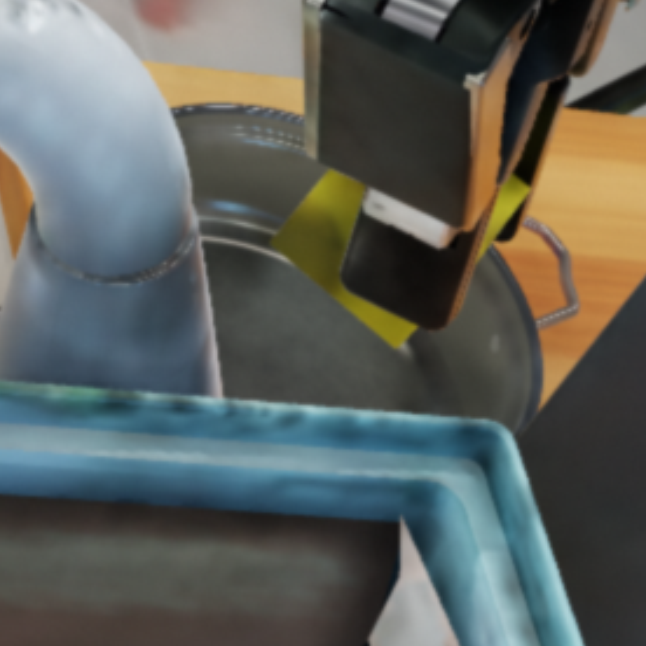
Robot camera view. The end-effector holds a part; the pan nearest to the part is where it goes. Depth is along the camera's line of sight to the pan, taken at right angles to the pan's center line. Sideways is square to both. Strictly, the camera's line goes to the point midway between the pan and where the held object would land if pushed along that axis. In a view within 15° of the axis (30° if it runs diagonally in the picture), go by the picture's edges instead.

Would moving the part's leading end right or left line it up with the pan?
Left

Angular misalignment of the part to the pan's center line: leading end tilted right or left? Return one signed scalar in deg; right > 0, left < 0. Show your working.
Leading end at [361, 259]
10 mm back along its center line: [388, 228]
If it were straight, that would be at [382, 224]
The difference has a component of 6.9 px right
At about 5.44 px/mm, that's 6.9 / 5.44 = 1.3 mm
Its tail end leans asin(1.3 / 10) = 7° that way, so its leading end points left
Final answer: -7

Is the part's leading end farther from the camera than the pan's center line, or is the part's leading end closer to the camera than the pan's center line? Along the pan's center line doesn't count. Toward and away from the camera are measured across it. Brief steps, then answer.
Leading end at [361, 259], pan at [307, 290]
Gap along the axis ≈ 18.6 mm
Pushed straight in, it lands at [323, 321]
Its miss has a component of 17.9 px closer to the camera
Scale that way ≈ 3.44 px/mm
Offset = 17.9 / 3.44 = 5.2 mm
Final answer: Closer

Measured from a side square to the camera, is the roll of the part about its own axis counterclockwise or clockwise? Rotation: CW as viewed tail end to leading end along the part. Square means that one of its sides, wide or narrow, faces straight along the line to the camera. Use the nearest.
Counterclockwise

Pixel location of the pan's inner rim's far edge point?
[388, 158]

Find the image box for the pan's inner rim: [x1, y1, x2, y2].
[76, 109, 535, 489]

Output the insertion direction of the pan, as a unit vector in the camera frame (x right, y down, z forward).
[-0.28, 0.71, 0.65]

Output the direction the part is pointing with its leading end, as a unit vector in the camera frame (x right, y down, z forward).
[-0.39, 0.64, 0.67]
